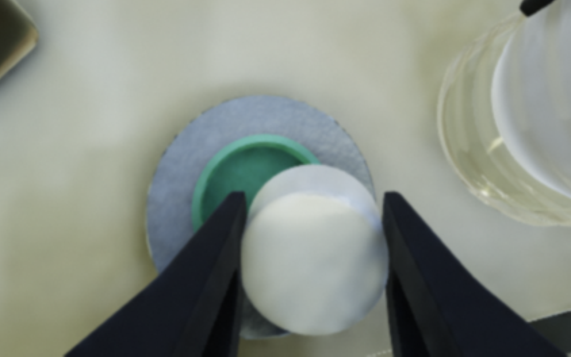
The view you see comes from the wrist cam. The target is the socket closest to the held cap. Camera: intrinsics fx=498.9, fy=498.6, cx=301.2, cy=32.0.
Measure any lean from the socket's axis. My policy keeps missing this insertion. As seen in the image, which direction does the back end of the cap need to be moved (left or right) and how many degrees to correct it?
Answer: Right, 9 degrees

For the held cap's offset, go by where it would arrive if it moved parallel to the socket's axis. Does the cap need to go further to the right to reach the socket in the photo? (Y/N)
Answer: N

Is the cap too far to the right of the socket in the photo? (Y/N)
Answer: Y

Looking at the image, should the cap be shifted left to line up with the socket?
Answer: Yes

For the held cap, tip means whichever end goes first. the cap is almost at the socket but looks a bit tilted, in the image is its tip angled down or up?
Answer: its tip is angled up.

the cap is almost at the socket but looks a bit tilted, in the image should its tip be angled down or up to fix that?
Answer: its tip should be angled down.

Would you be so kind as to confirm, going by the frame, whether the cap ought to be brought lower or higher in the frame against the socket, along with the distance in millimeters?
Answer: Higher, 5 mm

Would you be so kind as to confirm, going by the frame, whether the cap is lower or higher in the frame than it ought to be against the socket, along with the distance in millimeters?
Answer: Lower, 5 mm

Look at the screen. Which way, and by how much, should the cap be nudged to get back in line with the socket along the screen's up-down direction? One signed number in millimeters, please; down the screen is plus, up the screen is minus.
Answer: -5 mm
